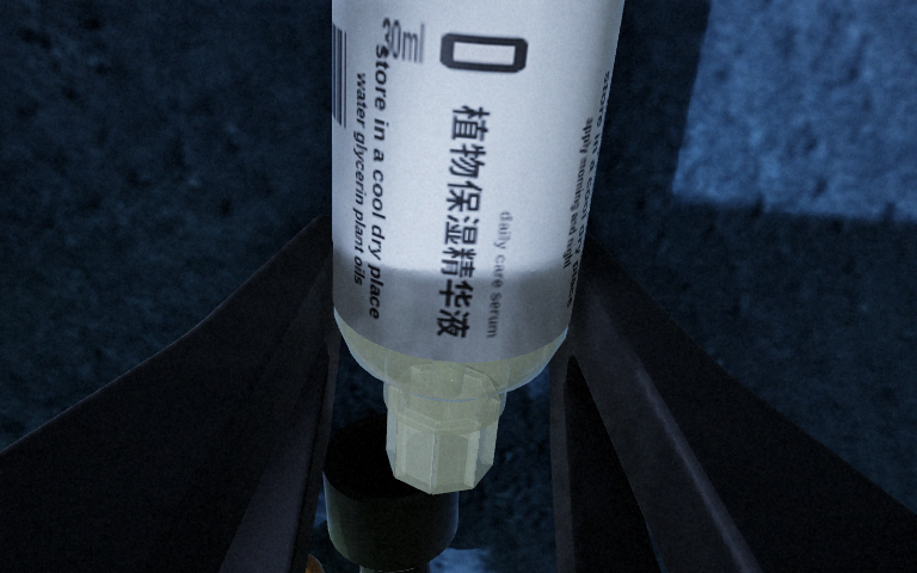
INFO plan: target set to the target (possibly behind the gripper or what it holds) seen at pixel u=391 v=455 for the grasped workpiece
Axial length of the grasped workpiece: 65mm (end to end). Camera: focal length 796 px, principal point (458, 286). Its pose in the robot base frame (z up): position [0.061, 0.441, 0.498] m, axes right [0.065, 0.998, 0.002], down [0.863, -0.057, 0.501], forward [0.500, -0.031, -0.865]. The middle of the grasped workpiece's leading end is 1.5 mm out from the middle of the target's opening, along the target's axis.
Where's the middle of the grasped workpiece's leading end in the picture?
(439, 456)
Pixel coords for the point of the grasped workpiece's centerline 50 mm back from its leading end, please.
(471, 70)
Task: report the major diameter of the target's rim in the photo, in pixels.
118 px
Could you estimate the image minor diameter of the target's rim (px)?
79 px
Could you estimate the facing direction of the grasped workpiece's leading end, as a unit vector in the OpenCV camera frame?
[-0.07, 0.87, 0.48]
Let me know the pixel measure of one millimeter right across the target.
7.6
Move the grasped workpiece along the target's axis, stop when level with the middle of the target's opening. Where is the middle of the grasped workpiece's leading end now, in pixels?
(439, 465)
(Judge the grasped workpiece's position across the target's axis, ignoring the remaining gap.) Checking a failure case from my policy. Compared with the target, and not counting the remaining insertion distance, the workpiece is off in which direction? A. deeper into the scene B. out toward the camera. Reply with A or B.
B
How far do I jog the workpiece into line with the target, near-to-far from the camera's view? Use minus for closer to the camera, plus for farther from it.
+2 mm
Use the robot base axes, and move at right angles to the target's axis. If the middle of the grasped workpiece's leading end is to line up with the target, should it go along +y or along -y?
-y
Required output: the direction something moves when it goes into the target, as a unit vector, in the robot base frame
[1.00, -0.08, 0.01]
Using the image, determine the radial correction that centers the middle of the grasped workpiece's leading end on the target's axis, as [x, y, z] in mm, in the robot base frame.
[-0.5, -6.4, -1.8]
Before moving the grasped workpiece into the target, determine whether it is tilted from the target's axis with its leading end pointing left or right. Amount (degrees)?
left, 3.7 degrees
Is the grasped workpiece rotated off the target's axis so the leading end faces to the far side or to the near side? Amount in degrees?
near side, 0.3 degrees
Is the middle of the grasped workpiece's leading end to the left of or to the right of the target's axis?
right
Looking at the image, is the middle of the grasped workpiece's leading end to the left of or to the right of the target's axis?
right
